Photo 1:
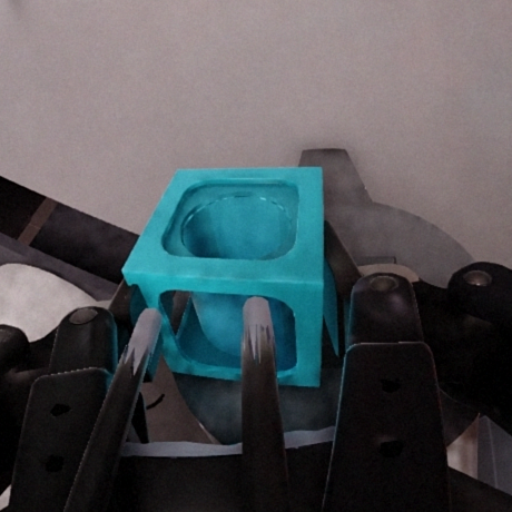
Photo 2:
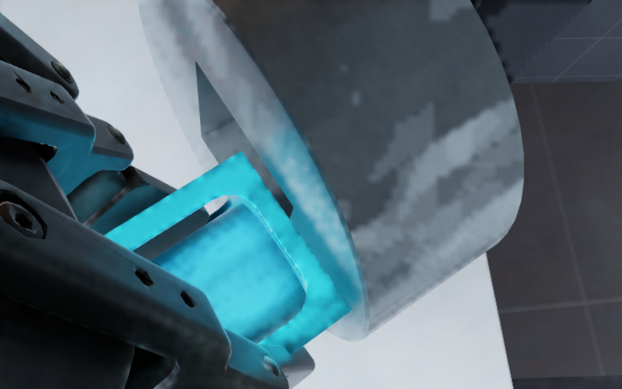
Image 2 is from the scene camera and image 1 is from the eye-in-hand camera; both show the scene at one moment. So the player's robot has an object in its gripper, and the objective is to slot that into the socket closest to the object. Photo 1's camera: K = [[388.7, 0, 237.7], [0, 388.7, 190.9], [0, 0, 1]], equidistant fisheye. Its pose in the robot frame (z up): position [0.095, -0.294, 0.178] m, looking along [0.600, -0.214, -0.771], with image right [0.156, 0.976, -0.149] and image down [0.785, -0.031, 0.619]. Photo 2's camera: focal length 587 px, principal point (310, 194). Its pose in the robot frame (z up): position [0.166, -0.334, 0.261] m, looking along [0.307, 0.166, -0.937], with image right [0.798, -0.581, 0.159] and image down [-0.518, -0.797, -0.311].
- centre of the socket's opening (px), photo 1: (339, 307)
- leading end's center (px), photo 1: (253, 322)
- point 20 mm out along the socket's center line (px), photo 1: (343, 269)
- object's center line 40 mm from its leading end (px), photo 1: (235, 227)
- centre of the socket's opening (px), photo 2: (240, 166)
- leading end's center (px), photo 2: (289, 245)
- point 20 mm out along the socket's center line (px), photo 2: (179, 201)
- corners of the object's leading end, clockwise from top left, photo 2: (241, 149), (354, 309), (326, 321), (242, 200)
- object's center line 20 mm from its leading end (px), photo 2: (225, 289)
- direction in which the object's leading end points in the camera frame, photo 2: [0.81, -0.53, 0.24]
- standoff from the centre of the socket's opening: 2.8 mm
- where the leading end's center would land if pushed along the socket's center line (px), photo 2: (298, 240)
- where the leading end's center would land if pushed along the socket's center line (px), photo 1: (254, 326)
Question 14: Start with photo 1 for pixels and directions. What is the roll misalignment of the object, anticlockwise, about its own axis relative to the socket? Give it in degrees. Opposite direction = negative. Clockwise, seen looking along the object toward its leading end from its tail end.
-3
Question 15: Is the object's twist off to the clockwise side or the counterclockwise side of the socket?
clockwise
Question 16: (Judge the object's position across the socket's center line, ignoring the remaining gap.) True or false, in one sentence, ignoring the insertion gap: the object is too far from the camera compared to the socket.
False, it is not too far from the camera.
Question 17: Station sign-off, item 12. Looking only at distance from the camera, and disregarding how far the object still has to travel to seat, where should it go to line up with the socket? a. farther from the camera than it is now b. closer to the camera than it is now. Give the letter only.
a
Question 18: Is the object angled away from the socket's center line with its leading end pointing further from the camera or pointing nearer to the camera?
nearer
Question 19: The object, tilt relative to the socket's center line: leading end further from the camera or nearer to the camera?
nearer
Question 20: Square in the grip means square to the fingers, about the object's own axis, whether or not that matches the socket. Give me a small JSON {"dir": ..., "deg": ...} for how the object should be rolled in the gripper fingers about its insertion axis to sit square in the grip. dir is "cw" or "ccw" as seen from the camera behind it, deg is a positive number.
{"dir": "ccw", "deg": 12}
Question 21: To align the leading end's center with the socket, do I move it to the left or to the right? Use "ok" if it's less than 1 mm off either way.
right
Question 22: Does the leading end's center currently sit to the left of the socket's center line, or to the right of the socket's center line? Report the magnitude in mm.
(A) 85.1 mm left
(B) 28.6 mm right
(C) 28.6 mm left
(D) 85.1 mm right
C
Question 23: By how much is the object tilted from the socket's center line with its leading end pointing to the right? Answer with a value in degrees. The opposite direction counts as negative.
1
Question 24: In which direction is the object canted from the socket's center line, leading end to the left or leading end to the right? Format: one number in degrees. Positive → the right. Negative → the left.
1
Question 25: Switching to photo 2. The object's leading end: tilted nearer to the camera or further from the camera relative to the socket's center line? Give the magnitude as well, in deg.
nearer, 4°
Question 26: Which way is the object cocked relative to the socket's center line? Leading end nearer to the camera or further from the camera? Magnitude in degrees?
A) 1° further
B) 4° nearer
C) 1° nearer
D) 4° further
B
